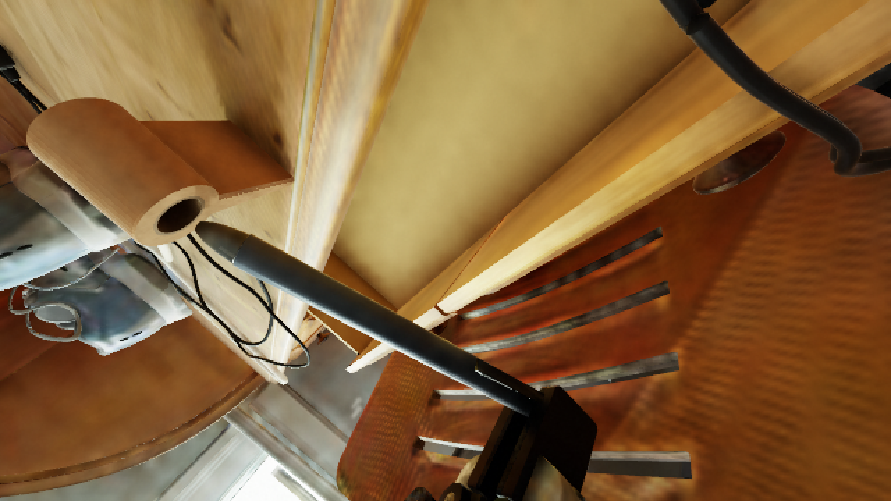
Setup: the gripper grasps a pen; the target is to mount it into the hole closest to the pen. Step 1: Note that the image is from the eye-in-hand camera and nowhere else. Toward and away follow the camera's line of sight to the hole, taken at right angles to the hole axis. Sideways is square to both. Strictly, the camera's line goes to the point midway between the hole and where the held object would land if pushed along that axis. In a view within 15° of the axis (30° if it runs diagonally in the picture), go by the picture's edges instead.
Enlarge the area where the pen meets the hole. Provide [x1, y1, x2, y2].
[120, 150, 320, 350]
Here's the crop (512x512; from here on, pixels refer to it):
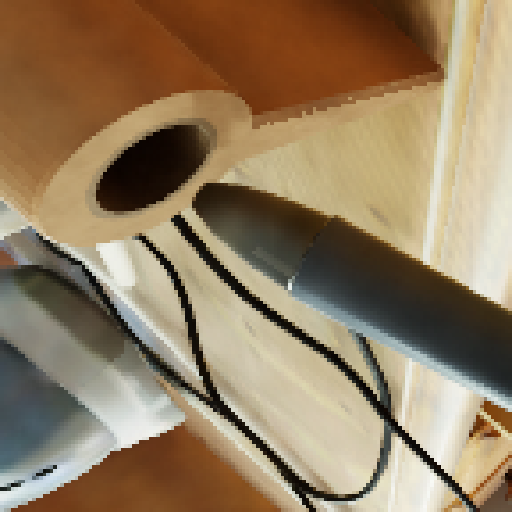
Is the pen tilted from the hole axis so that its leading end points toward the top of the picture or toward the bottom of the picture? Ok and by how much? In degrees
14 deg down
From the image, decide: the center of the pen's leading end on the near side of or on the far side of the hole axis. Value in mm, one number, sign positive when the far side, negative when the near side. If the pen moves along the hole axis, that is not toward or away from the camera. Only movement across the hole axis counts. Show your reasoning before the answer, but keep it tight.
Leading end at [198, 192], hole at [155, 169]
Gap along the axis ≈ 2.5 mm
Pushed straight in, it lands at [179, 176]
Its miss has a component of 20.8 px to the far side
Scale that way ≈ 5.28 px/mm
Offset = 20.8 / 5.28 = 3.9 mm
=> 3.9
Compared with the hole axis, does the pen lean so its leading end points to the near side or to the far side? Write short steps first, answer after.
If it were straight, the pen would be seen about 64° from end-on
It's seen about 72° from end-on
Its back end leans 72 - 64 = 8° to the far side, so its leading end points to the near side
=> near side
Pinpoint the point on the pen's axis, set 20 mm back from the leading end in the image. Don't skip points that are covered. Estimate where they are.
[381, 291]
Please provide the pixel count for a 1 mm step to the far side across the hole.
5.5
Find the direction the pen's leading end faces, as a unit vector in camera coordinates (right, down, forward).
[-0.81, -0.52, -0.26]
